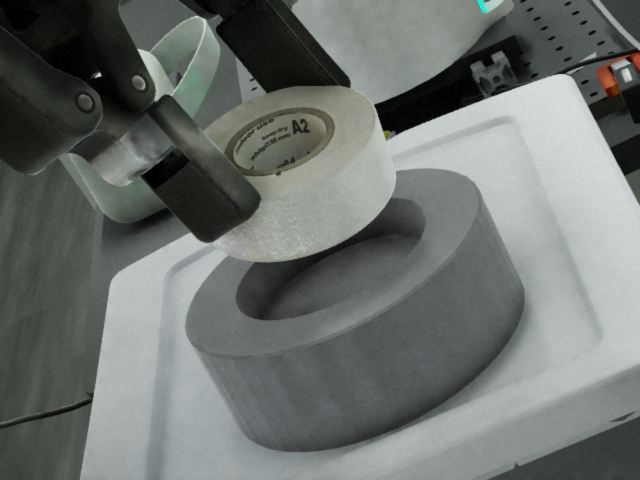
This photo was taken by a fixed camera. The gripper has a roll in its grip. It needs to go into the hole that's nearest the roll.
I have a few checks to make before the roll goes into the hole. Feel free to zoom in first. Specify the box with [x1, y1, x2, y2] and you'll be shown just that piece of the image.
[100, 60, 480, 440]
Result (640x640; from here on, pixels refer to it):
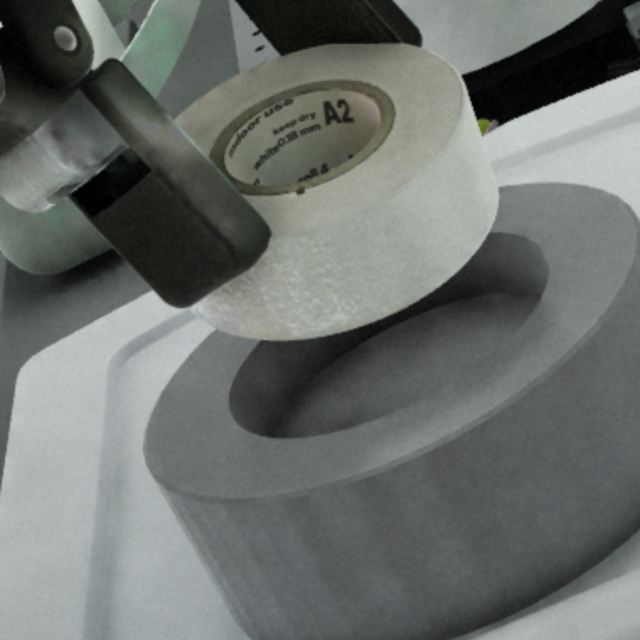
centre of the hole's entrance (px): [387, 331]
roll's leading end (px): [338, 235]
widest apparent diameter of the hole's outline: 352 px
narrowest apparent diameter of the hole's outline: 142 px
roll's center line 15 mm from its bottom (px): [310, 161]
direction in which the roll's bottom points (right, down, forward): [0.29, 0.77, 0.57]
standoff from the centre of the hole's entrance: 1.9 cm
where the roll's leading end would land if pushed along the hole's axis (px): [386, 329]

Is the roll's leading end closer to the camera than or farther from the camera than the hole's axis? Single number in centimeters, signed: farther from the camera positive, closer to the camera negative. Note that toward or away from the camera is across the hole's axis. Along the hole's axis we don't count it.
0.1

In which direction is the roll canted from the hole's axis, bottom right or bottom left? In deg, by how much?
6° left

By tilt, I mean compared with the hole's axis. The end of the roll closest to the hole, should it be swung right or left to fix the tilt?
It should be swung right.

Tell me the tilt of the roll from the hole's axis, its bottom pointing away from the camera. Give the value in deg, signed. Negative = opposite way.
11

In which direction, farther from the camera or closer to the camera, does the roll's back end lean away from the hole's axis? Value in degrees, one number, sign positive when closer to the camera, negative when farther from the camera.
11
